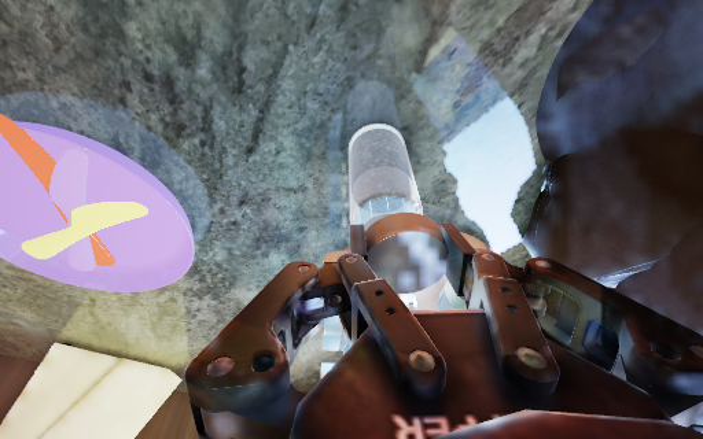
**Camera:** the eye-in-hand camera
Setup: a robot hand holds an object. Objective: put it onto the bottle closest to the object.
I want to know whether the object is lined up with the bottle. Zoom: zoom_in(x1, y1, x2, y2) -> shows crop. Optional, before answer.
zoom_in(310, 160, 480, 330)
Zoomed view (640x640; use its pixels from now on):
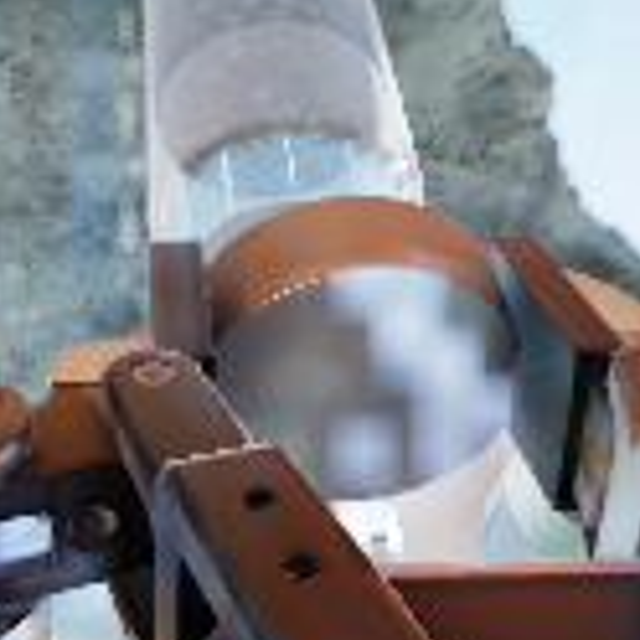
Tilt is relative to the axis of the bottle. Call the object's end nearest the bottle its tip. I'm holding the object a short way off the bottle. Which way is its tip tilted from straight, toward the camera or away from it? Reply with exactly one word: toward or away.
away
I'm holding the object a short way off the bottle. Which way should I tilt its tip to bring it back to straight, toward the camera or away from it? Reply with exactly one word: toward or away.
toward
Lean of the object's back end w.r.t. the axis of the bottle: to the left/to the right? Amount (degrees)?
2° right
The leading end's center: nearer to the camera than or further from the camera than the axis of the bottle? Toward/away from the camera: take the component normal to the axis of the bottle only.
Nearer
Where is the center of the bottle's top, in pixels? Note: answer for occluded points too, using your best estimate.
(294, 283)
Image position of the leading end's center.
(341, 316)
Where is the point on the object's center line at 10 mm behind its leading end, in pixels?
(353, 367)
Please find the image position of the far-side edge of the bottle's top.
(308, 361)
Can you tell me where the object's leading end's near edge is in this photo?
(323, 194)
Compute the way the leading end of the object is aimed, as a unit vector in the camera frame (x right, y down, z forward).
[-0.02, -0.61, 0.79]
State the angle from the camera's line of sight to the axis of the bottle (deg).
48
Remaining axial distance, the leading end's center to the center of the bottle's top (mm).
9.2 mm
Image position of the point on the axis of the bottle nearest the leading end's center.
(301, 331)
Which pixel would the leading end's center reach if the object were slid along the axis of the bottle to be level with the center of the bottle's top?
(333, 268)
